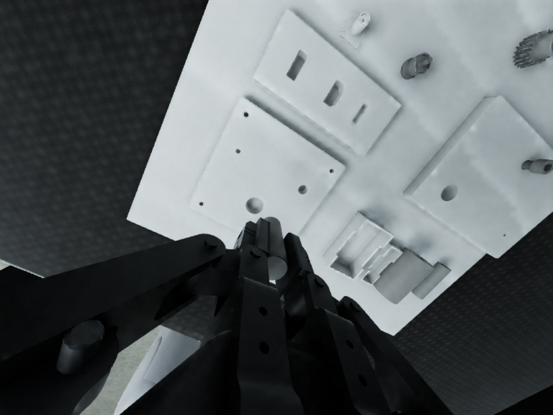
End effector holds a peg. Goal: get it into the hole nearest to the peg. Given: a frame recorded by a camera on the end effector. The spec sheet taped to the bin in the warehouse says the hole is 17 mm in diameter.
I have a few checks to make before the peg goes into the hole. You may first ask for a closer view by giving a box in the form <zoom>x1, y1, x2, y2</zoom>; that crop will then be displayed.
<zoom>210, 170, 320, 280</zoom>
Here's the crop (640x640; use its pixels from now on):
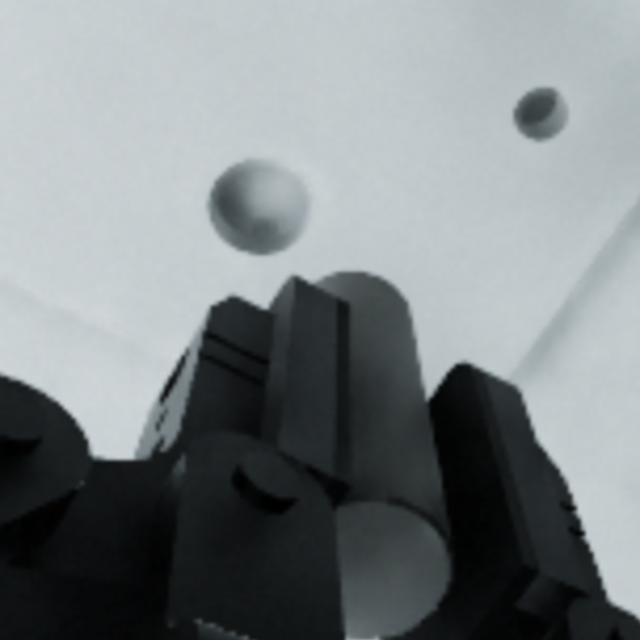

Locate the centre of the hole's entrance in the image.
(260,207)

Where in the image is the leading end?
(351,325)

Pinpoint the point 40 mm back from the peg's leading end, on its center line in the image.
(361,510)

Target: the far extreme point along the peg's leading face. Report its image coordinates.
(348,379)

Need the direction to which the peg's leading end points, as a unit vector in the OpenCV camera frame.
[-0.06, -0.36, 0.93]

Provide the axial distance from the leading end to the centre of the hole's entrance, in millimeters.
45.2 mm

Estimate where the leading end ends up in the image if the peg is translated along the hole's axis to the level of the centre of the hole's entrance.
(343,203)

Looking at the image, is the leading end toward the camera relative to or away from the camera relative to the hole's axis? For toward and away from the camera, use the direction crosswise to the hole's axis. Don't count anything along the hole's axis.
Toward

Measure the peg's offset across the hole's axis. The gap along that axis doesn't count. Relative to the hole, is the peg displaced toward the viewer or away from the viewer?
Toward the viewer

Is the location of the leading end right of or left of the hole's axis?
Right
